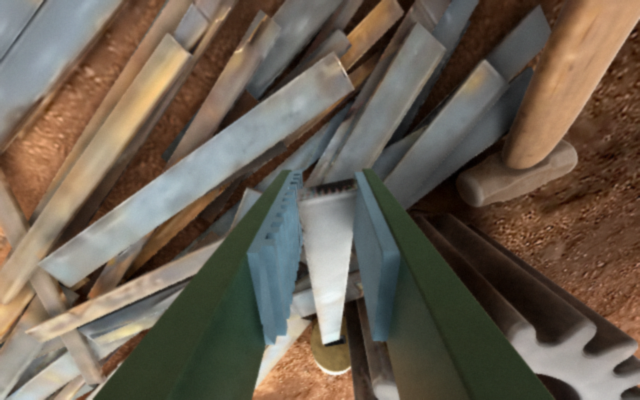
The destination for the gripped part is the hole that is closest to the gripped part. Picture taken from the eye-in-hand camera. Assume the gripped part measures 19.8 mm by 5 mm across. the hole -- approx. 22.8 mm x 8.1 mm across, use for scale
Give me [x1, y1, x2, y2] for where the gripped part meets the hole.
[280, 270, 380, 370]
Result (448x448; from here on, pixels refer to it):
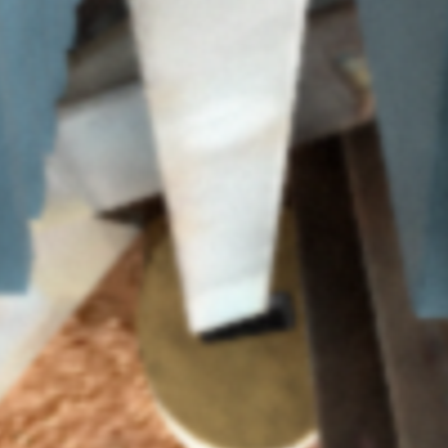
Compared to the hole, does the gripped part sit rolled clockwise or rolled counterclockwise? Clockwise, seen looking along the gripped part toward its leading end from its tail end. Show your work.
Across its leading end, its midline runs from (188, 322) to (264, 299)
Matched to the hole, that would run from (187, 317) to (265, 304)
So it's rolled about 7° counterclockwise
Answer: counterclockwise
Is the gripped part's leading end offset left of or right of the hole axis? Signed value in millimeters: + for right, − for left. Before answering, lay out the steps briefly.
Leading end at (226, 311), hole at (246, 317)
Gap along the axis ≈ 9.2 mm
Pushed straight in, it lands at (226, 319)
Its miss has a component of 20.6 px left
Scale that way ≈ 3.89 px/mm
Offset = 20.6 / 3.89 = 5.3 mm
Answer: -5.3
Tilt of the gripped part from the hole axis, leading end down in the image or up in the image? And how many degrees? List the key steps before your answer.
Leading end at (226, 311)
50 mm back along its center line: (225, 266)
If it were straight, that would be at (229, 260)
The difference has a component of 5.9 px down in the image
At about 5.33 px/mm, that's 5.9 / 5.33 = 1.1 mm
Its tail end leans asin(1.1 / 50) = 1° that way, so its leading end points up in the image
Answer: up, 1 degree
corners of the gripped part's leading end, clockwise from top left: (185, 311), (261, 288), (267, 311), (190, 334)
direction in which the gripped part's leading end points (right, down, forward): [0.04, 0.67, 0.74]
